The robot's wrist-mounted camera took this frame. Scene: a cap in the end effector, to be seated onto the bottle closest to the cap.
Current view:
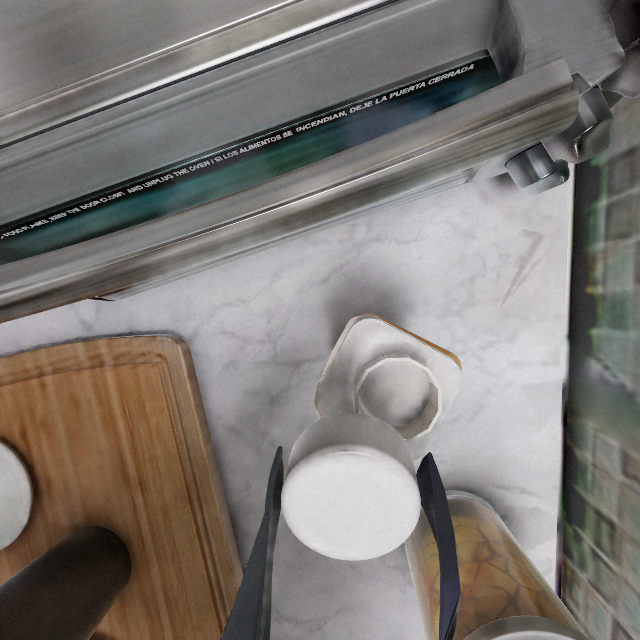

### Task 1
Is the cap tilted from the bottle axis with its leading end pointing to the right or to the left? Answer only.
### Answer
right
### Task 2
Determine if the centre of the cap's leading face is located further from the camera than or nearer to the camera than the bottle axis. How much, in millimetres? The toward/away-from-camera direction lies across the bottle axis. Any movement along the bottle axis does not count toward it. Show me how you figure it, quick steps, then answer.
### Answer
Leading end at (350, 464), bottle at (398, 400)
Gap along the axis ≈ 30.8 mm
Pushed straight on, it lands at (349, 434)
Its miss has a component of 22.2 px further from the camera
Scale that way ≈ 2.35 px/mm
Offset = 22.2 / 2.35 = 9.4 mm
Answer: 9.4 mm further
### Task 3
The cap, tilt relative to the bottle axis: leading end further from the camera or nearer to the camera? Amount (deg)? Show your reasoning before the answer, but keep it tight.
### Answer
If it were straight, the cap would be seen about 23° from end-on
It's seen about 38° from end-on
Its tail end leans 38 - 23 = 15° further from the camera, so its leading end points nearer to the camera
Answer: 15° nearer
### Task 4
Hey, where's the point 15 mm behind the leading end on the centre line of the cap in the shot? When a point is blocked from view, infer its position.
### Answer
(350, 497)
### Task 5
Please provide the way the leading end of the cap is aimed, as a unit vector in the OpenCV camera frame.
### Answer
[0.08, -0.30, 0.95]
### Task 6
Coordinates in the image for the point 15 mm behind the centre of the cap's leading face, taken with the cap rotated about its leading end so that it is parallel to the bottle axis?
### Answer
(351, 485)
